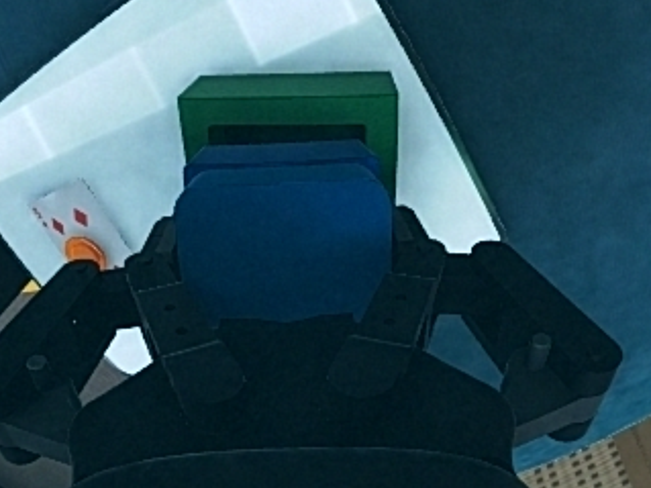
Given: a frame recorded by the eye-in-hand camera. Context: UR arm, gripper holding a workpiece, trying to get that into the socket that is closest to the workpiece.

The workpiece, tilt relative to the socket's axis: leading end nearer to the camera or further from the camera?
Further
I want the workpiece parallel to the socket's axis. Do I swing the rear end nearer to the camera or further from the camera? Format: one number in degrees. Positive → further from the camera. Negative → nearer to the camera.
16.0
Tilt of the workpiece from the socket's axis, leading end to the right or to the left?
Left
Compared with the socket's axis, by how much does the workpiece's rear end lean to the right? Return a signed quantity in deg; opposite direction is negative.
4.2
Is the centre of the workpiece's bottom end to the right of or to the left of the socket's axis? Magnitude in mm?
0 mm
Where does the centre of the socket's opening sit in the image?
(289, 195)
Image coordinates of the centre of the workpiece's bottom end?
(285, 218)
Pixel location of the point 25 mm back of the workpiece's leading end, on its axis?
(285, 240)
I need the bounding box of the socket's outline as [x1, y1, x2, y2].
[206, 123, 367, 255]
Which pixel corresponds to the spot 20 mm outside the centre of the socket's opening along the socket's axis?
(283, 220)
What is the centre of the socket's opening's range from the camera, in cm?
20.7 cm
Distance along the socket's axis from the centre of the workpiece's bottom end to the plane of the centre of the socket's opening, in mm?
18 mm
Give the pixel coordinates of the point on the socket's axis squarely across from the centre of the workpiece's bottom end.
(284, 218)
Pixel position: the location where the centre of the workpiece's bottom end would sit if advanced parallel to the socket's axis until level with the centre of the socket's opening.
(290, 195)
